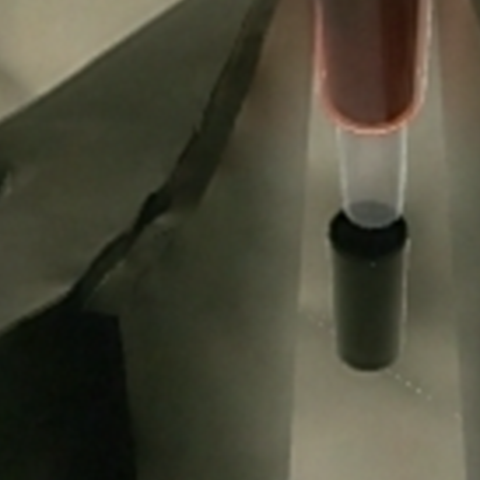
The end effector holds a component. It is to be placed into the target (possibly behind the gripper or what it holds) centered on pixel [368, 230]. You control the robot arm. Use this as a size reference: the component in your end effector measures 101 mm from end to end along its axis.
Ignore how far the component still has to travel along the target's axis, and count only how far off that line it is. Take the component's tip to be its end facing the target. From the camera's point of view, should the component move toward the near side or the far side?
Toward the near side.
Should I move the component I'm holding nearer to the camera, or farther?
I should move it nearer.
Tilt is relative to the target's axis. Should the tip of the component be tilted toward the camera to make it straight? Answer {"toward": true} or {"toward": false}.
{"toward": true}
